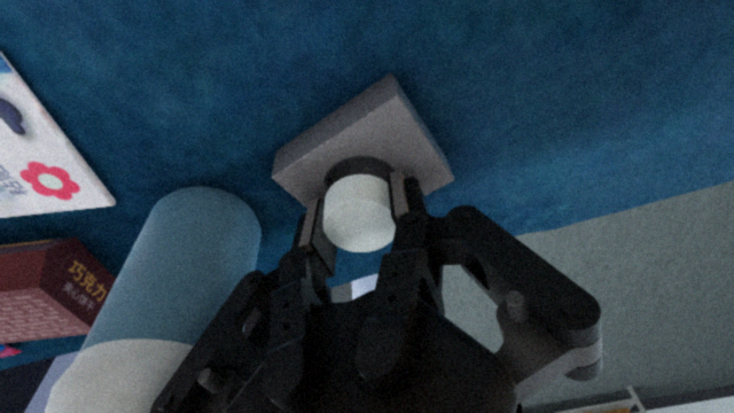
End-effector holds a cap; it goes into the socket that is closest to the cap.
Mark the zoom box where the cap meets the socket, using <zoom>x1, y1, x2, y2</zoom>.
<zoom>280, 120, 430, 270</zoom>
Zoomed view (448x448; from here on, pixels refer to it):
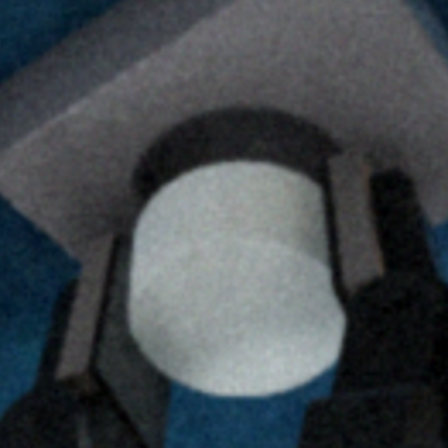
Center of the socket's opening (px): (241, 198)
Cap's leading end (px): (241, 248)
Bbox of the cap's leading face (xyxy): [133, 161, 348, 324]
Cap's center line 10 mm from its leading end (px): (242, 289)
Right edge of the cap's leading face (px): (348, 241)
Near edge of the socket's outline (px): (232, 105)
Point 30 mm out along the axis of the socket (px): (253, 324)
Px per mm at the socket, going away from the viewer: 4.5
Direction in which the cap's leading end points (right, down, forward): [-0.03, -0.66, 0.75]
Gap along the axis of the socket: 10.6 mm
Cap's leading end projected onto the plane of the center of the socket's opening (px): (237, 207)
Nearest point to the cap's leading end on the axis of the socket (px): (245, 239)
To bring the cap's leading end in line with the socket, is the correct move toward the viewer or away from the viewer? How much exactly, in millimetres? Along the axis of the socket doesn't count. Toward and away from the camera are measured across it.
Toward, 2.0 mm
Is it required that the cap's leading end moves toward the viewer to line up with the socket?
Yes
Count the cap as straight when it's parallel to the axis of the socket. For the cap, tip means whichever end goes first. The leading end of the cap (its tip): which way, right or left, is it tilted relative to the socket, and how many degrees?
Right, 3°
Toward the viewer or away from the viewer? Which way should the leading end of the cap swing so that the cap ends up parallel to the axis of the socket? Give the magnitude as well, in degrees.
Toward, 2°
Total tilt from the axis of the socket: 3°
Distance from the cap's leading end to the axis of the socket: 2.2 mm
